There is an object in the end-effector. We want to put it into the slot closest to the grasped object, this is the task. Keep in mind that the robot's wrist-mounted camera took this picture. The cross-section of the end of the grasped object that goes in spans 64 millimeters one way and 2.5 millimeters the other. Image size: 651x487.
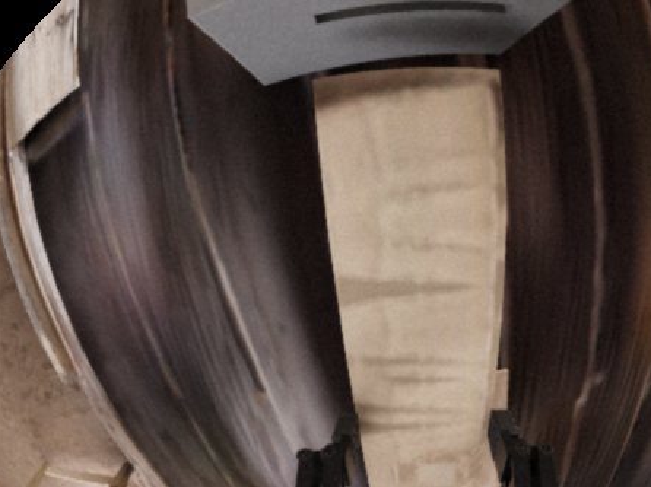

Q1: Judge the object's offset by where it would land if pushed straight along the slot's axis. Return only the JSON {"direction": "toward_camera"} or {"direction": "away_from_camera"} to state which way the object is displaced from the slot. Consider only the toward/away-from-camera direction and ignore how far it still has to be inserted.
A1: {"direction": "away_from_camera"}
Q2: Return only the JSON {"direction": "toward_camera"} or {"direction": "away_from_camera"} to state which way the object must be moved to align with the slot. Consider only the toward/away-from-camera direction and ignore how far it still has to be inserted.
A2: {"direction": "toward_camera"}
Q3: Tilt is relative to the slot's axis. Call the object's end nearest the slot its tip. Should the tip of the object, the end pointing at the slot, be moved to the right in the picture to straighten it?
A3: No
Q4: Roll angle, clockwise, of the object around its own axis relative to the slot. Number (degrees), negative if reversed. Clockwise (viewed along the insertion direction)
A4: -7.6
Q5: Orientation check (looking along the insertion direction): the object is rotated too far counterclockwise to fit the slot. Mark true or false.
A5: True
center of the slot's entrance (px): (417, 6)
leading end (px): (405, 69)
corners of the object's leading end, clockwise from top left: (312, 79), (499, 69), (497, 71), (314, 81)
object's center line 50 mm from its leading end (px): (416, 203)
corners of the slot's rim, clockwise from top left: (313, 15), (514, 5), (506, 13), (316, 24)
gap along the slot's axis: 24.5 mm
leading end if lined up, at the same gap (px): (431, 62)
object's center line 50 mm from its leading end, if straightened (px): (430, 201)
